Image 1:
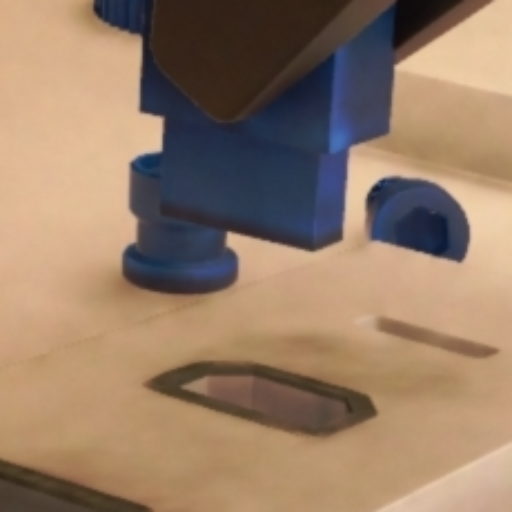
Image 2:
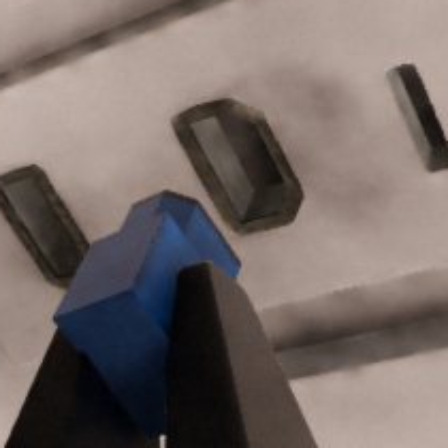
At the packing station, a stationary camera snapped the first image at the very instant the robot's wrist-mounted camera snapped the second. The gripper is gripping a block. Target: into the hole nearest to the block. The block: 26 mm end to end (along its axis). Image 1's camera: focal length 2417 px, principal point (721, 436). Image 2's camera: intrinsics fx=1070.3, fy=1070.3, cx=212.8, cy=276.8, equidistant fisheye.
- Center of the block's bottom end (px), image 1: (259, 224)
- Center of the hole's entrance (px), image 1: (270, 394)
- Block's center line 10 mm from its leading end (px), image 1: (265, 125)
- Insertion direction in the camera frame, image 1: [-0.11, 0.93, 0.35]
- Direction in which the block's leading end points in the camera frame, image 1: [-0.12, 0.93, 0.34]
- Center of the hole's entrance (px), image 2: (243, 167)
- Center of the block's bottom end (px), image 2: (193, 242)
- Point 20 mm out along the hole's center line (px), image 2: (210, 245)
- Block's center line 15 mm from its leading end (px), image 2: (164, 312)
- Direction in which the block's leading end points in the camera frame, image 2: [0.23, -0.60, 0.76]
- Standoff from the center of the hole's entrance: 18.6 mm
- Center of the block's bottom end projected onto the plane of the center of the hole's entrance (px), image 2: (226, 170)
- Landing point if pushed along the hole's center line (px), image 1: (251, 400)

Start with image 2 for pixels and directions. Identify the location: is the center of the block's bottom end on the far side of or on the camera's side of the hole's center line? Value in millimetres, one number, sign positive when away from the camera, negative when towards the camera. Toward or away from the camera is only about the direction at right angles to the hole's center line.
1.8

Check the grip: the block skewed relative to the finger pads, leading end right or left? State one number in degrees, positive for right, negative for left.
0
